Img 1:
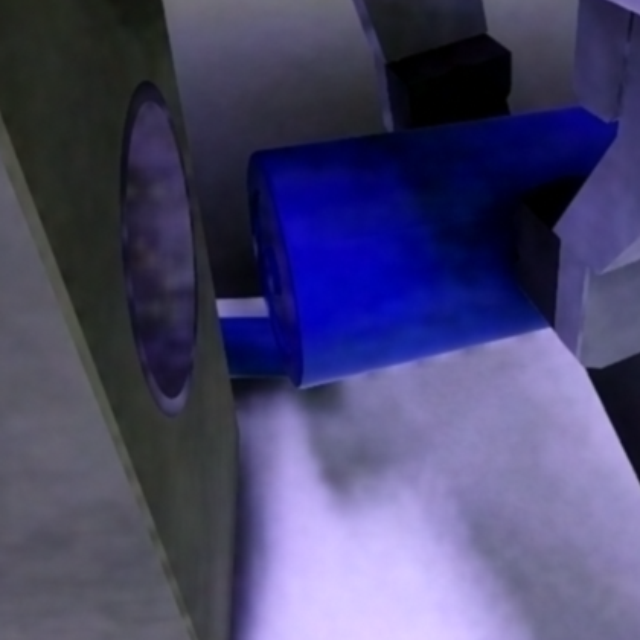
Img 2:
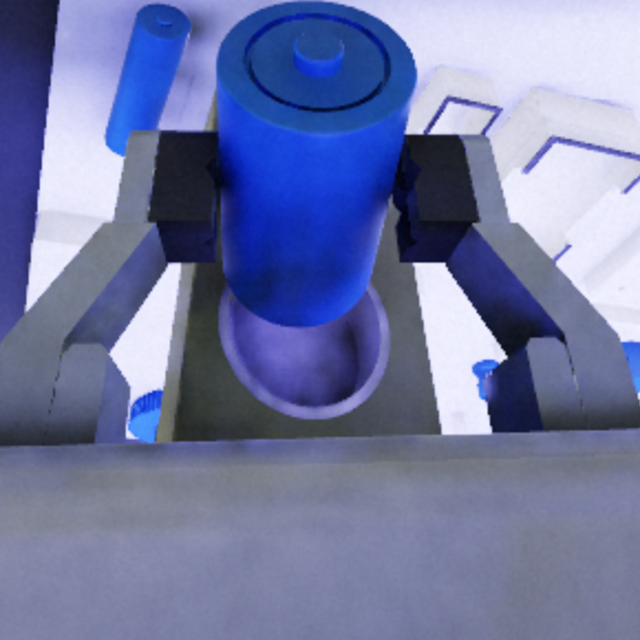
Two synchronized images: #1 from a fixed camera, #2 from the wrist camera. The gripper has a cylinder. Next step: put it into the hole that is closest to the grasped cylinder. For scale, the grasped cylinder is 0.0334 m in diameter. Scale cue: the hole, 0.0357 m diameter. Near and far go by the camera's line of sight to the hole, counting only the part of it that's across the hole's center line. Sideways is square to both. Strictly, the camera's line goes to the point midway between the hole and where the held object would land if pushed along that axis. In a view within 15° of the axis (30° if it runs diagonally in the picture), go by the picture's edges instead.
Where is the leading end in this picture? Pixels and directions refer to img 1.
(268,273)

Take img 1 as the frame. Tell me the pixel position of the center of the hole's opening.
(168,252)

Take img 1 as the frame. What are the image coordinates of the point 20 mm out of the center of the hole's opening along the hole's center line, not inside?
(330,243)

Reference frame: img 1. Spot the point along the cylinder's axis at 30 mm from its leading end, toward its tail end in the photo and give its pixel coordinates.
(461,236)

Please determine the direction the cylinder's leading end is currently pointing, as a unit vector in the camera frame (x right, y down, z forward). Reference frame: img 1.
[-0.95, 0.19, -0.25]

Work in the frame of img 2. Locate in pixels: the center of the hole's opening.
(306,319)

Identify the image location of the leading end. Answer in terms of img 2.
(298,255)

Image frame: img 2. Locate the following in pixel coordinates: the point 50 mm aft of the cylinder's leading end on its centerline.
(314,92)

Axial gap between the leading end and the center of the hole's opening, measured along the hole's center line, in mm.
11.6 mm

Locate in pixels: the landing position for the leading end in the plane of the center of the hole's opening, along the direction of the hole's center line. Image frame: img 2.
(284,282)

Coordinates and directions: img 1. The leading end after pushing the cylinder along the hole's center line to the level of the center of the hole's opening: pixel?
(184,278)

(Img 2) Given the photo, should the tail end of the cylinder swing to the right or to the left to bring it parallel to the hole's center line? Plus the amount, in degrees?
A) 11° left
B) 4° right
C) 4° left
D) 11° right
D

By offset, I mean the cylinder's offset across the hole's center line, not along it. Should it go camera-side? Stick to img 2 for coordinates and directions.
Yes.

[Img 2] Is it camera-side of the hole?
No.

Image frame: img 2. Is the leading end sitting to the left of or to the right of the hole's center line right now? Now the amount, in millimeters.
left, 8.4 mm

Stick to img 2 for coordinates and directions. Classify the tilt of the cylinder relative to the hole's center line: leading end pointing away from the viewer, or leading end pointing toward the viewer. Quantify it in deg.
away, 6°

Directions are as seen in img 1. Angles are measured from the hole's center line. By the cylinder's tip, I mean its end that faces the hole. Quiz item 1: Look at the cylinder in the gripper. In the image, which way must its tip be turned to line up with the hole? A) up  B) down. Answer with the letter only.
A

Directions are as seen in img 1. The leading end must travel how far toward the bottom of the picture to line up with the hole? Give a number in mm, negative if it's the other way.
-3.5
